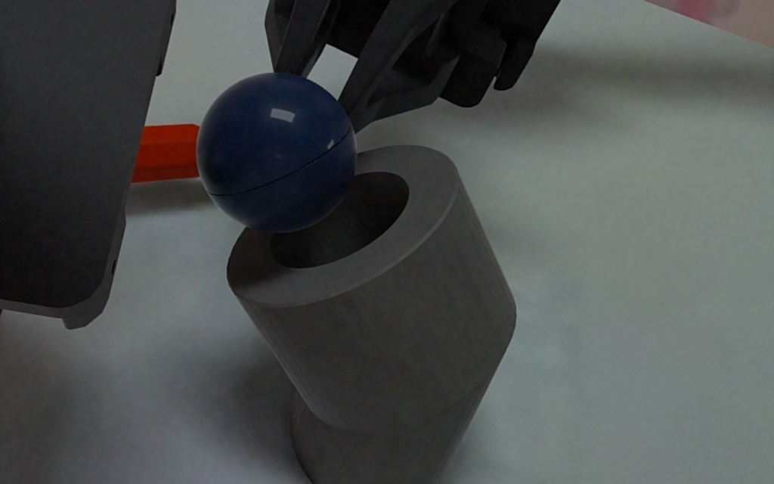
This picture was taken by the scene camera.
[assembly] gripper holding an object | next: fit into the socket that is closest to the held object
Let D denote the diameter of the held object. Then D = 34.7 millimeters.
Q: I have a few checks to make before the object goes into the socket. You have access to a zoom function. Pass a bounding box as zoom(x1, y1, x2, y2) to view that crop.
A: zoom(170, 0, 530, 360)
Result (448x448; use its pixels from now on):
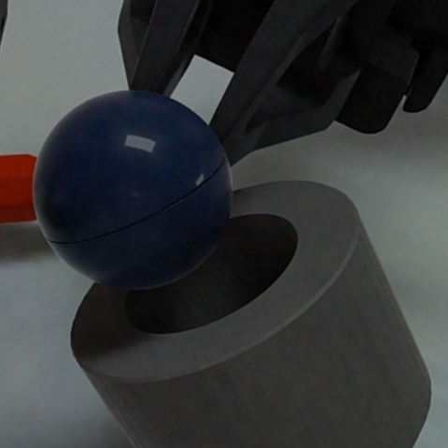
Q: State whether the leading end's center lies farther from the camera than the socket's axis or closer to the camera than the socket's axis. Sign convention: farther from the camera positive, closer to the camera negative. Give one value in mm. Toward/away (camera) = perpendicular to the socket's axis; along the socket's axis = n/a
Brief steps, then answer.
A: Leading end at (174, 274), socket at (209, 270)
Gap along the axis ≈ 4.0 mm
Pushed straight in, it lands at (184, 291)
Its miss has a component of 5.2 px closer to the camera
Scale that way ≈ 2.53 px/mm
Offset = 5.2 / 2.53 = 2.1 mm
Answer: -2.1
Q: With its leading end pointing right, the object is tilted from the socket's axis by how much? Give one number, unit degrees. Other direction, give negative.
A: -3
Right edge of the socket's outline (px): (293, 224)
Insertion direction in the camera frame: [0.40, 0.76, 0.51]
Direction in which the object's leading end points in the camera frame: [0.37, 0.83, 0.41]
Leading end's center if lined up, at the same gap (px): (200, 253)
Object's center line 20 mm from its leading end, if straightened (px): (123, 184)
